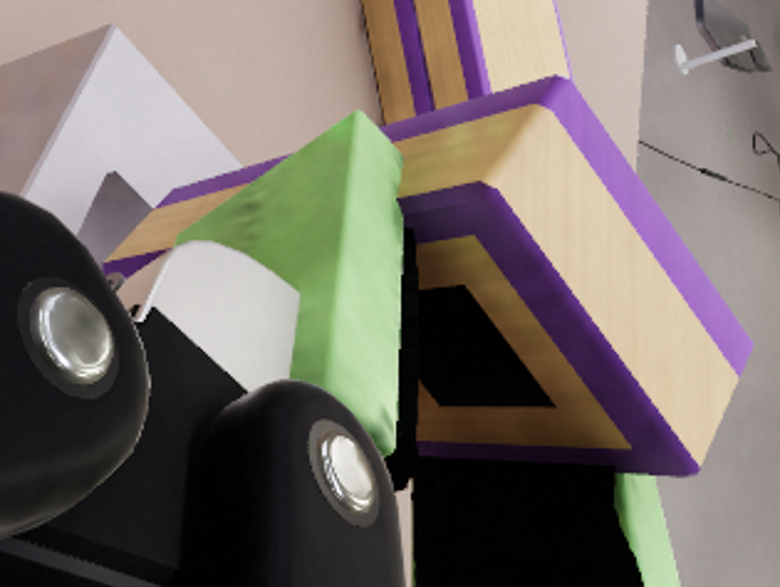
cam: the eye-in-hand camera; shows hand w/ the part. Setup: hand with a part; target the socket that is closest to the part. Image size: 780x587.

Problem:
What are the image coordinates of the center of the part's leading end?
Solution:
(211, 319)
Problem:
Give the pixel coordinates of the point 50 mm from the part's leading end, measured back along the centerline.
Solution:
(509, 286)
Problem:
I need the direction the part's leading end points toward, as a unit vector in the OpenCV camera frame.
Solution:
[-0.56, 0.22, 0.80]
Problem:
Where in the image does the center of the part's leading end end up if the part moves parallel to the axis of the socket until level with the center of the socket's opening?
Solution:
(168, 325)
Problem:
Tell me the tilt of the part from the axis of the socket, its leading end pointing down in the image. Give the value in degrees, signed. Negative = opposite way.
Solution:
-1
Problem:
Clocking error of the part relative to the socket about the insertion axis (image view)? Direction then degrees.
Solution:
CW 13 deg
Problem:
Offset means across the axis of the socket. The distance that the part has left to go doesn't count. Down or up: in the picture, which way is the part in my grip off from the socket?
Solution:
down
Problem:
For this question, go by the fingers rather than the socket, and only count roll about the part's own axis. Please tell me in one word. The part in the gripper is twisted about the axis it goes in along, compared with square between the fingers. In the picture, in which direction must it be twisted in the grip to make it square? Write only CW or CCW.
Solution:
CCW
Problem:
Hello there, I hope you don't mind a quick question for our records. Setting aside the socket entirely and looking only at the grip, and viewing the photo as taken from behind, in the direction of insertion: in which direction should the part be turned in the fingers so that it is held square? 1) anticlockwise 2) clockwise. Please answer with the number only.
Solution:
1
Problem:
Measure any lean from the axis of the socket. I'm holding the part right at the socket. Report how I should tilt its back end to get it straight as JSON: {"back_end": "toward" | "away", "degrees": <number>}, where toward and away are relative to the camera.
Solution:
{"back_end": "away", "degrees": 16}
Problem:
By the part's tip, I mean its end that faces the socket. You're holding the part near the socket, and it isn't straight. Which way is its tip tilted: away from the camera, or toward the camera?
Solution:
away
